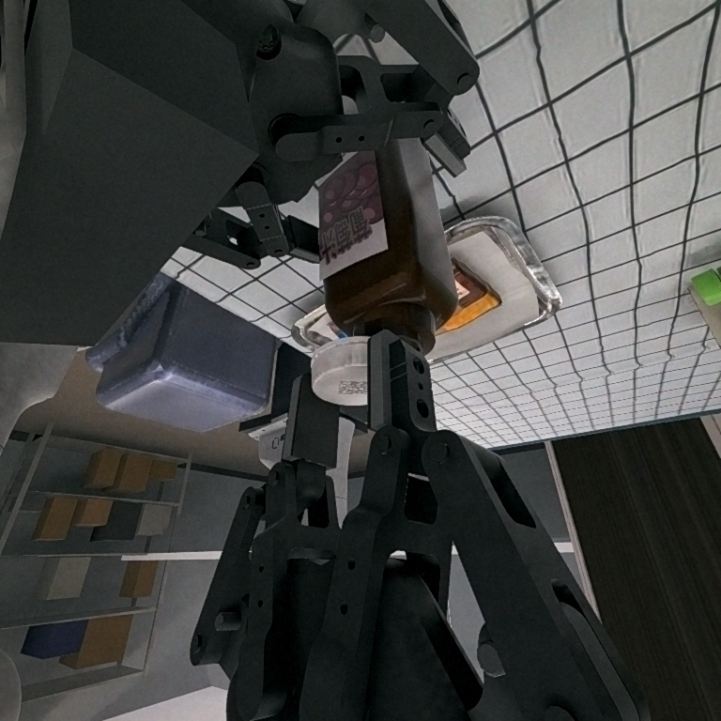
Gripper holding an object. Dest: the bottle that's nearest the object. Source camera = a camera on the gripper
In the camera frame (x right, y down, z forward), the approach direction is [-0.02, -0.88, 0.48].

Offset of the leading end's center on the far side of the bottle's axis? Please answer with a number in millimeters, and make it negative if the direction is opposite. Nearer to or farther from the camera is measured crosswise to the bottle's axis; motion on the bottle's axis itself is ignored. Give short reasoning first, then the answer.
Leading end at (357, 361), bottle at (387, 353)
Gap along the axis ≈ 10.1 mm
Pushed straight on, it lands at (356, 340)
Its miss has a component of 13.9 px toward the camera
Scale that way ≈ 1.13 px/mm
Offset = 13.9 / 1.13 = 12.3 mm
Answer: -12.3

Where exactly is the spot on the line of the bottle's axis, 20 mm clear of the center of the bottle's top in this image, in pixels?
(390, 392)

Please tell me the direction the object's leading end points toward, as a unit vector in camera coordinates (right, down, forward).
[-0.05, -0.87, 0.49]

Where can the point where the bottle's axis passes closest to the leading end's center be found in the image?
(388, 372)

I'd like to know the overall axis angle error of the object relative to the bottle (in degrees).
2
